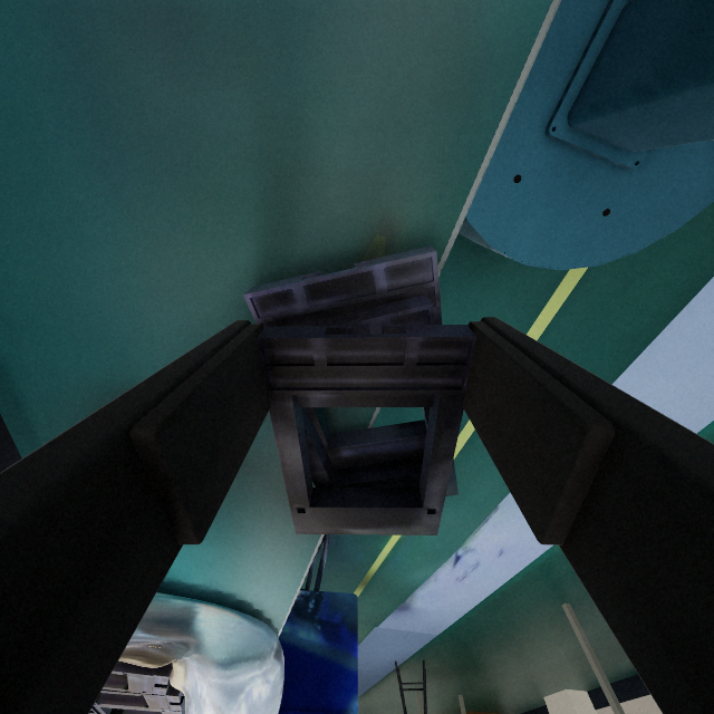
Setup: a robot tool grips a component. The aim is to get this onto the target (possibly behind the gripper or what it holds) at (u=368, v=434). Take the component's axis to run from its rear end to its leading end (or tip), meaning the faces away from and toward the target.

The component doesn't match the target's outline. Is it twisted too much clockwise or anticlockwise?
clockwise
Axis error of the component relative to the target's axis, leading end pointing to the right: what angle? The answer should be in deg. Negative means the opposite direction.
0
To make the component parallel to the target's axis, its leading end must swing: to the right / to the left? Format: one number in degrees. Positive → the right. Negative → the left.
0
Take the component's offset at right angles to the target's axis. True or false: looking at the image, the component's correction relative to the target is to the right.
True
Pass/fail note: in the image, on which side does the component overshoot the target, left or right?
Left
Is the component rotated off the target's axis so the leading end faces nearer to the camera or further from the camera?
Further
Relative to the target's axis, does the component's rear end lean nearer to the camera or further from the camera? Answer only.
Nearer
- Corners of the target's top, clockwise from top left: [239, 349], [434, 302], [459, 495], [329, 513]
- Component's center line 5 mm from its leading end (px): [365, 451]
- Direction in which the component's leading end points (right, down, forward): [0.02, -0.48, 0.88]
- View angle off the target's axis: 46 degrees
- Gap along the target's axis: 1.9 mm
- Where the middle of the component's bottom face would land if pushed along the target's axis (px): [365, 435]
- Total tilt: 2 degrees
